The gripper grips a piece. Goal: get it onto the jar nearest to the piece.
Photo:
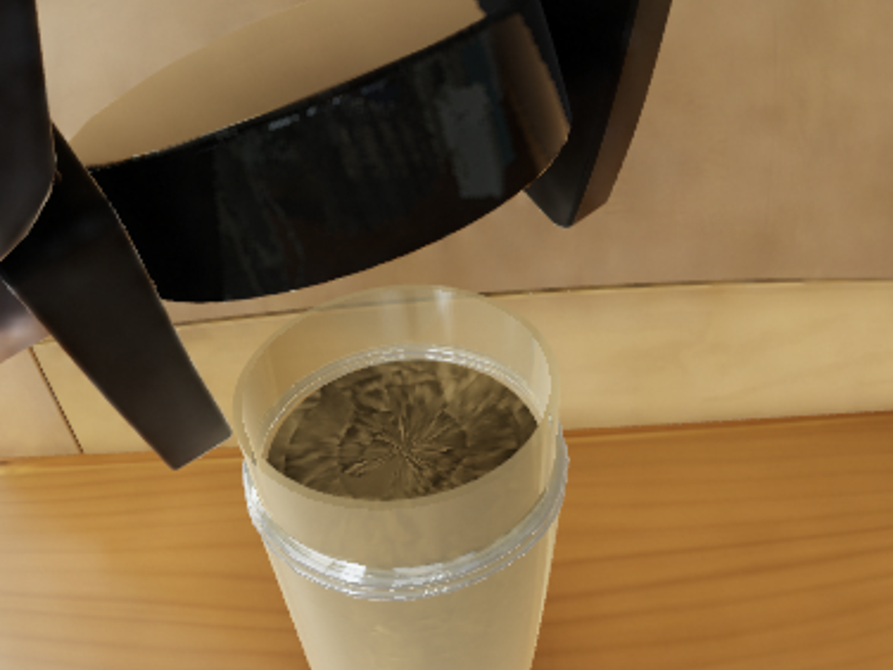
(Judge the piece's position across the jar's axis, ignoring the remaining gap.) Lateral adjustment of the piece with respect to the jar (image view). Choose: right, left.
Right
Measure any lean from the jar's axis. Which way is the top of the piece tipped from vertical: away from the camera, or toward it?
away
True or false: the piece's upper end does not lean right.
true
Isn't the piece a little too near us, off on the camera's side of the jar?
Yes
